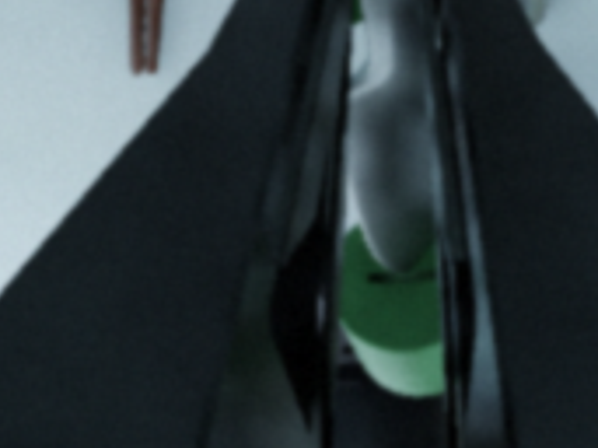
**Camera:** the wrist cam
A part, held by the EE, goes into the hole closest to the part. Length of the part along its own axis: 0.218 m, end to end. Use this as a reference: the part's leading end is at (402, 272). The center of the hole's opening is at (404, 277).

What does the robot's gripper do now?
Tilt the part's rear end 3° left and 3° to the far side, pivoting on its leading end. Then guide it straight in.
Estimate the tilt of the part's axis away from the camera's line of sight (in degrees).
16°
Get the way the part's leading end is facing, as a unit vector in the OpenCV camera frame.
[0.06, 0.53, 0.85]
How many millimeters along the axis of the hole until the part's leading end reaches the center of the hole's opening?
Hard to tell at this size: roughly 0 to 13 mm. A closer look would settle it.
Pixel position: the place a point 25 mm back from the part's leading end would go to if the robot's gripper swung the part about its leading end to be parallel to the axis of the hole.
(392, 236)
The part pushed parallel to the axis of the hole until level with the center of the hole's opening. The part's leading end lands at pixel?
(404, 276)
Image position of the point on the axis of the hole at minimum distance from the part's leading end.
(403, 272)
